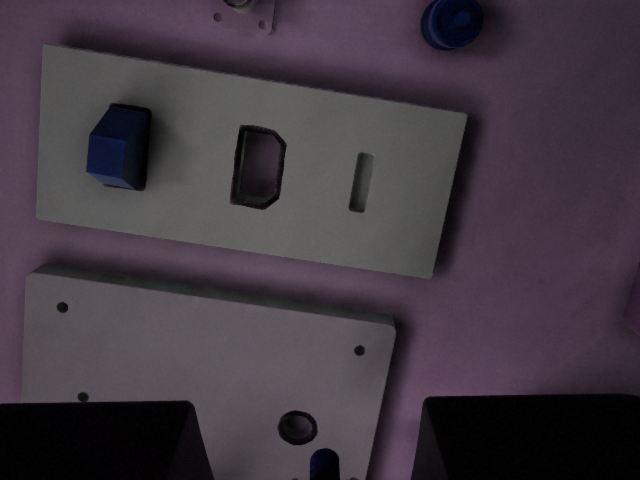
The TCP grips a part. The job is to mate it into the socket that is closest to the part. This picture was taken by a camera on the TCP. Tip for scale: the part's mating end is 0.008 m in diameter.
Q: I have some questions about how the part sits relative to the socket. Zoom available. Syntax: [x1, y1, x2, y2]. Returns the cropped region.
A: [260, 320, 420, 480]
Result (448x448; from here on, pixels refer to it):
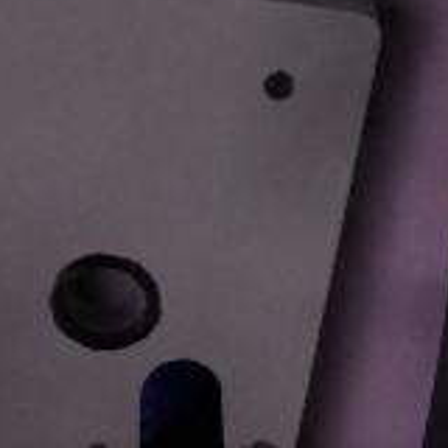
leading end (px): [181, 391]
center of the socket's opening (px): [105, 303]
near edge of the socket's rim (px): [105, 267]
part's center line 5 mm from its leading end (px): [181, 423]
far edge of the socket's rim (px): [105, 338]
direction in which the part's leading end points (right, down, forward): [0.01, -0.27, 0.96]
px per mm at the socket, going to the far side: 7.8
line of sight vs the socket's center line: 33°
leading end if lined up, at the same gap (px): [98, 440]
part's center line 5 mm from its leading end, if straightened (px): [182, 423]
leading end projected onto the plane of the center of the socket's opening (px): [178, 259]
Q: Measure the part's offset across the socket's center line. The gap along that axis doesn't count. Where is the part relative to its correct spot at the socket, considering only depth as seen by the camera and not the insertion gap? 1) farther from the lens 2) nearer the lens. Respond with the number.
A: 2
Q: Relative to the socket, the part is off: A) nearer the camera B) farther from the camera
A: A
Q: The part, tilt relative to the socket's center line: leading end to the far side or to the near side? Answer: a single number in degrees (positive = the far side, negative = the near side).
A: 0
